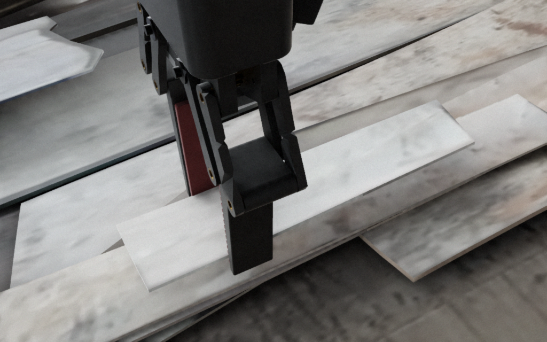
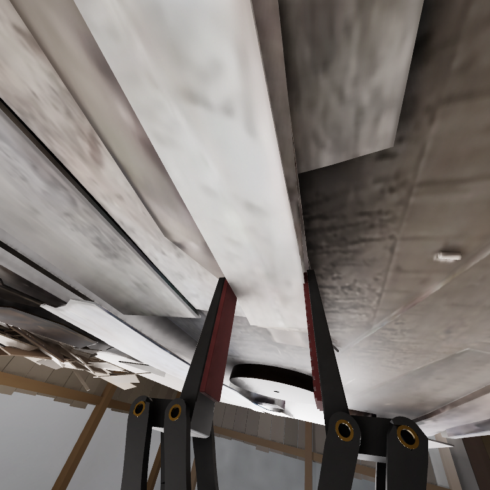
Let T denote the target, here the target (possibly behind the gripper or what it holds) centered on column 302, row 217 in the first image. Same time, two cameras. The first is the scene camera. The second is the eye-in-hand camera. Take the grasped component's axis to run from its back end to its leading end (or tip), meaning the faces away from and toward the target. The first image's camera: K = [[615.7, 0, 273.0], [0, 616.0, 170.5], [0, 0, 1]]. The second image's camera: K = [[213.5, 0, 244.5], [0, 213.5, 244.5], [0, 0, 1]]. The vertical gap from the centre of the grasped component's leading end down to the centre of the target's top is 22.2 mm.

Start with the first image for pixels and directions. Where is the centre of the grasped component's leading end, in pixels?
(314, 182)
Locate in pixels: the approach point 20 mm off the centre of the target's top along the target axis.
(298, 193)
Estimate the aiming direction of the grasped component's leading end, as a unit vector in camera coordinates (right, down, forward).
[0.11, 0.75, 0.65]
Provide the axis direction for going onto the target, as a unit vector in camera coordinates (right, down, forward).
[0.13, 0.74, 0.66]
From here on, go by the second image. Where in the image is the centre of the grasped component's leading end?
(245, 230)
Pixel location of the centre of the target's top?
(258, 218)
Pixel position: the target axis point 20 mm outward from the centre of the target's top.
(253, 241)
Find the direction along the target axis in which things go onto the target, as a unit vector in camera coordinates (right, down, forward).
[0.20, -0.74, 0.64]
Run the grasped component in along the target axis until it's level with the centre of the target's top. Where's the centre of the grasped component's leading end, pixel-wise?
(252, 204)
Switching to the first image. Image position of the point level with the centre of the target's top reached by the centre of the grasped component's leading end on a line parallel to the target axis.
(318, 208)
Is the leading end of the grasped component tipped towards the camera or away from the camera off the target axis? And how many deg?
1 deg towards
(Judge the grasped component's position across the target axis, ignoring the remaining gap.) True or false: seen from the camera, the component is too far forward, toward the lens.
False
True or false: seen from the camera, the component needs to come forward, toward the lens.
True
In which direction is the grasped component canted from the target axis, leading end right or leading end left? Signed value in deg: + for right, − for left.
-1
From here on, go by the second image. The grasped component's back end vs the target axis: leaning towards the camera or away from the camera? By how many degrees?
1 deg towards
